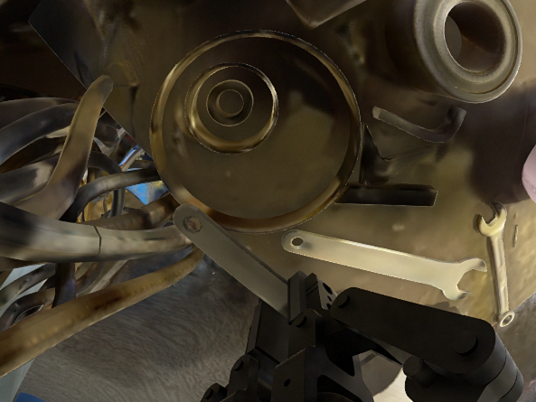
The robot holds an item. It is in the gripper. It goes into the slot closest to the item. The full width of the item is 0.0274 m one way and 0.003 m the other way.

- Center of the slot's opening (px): (370, 357)
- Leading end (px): (366, 358)
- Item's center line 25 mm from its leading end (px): (340, 340)
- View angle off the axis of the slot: 44 deg
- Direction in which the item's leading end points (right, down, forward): [0.69, 0.64, 0.34]
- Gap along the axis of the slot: 6.7 mm
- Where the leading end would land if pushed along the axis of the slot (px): (372, 362)
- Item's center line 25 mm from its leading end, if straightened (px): (338, 344)
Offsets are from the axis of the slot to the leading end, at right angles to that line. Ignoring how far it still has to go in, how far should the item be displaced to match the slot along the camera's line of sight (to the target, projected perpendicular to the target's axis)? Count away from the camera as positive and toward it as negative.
+4.0 mm
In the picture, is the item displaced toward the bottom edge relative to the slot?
Yes
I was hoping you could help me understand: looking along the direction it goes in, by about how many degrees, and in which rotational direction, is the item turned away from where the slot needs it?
4° clockwise
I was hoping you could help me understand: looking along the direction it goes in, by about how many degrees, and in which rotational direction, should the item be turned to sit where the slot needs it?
4° counterclockwise
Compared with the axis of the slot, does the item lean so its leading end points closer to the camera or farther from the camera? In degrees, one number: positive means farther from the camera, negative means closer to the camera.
0
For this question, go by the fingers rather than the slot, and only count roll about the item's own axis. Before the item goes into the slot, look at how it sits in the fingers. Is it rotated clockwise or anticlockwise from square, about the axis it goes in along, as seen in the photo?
It's rotated clockwise from square.
